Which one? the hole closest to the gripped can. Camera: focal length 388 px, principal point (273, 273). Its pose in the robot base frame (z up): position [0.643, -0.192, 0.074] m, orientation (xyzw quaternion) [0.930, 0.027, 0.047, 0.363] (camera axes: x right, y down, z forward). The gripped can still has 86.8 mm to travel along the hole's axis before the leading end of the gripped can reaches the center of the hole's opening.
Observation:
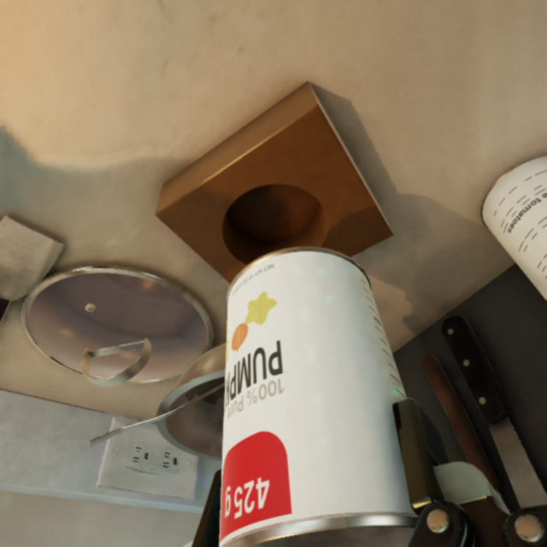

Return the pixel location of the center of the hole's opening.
(275, 231)
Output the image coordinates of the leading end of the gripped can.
(298, 301)
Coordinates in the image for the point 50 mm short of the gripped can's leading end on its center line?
(310, 386)
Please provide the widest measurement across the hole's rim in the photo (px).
106 px
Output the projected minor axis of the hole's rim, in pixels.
86 px
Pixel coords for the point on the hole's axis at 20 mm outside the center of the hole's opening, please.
(277, 248)
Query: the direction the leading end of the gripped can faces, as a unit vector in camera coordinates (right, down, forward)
[-0.06, -0.69, 0.72]
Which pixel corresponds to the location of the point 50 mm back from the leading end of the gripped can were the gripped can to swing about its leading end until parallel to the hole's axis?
(312, 385)
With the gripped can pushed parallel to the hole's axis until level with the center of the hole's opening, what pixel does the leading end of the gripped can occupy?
(284, 209)
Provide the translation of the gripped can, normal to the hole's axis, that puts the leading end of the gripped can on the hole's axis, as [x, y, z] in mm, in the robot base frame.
[-4.4, -18.7, 0.0]
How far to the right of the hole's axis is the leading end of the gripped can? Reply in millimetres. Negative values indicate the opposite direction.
8.2
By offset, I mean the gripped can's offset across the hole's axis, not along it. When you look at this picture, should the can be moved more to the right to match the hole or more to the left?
left
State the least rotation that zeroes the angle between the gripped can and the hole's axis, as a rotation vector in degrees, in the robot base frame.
[-1, 0, 0]
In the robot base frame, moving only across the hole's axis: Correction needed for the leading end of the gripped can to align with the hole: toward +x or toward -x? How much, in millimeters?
-x, 4.4 mm
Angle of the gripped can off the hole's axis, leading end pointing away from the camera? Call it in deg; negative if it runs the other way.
-1
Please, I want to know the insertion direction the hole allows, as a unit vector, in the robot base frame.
[0.00, 0.00, -1.00]
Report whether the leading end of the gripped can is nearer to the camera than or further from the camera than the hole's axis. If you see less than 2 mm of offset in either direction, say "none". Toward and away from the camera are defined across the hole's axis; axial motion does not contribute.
Nearer
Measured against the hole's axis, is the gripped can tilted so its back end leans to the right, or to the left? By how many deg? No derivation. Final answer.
Left, 1°
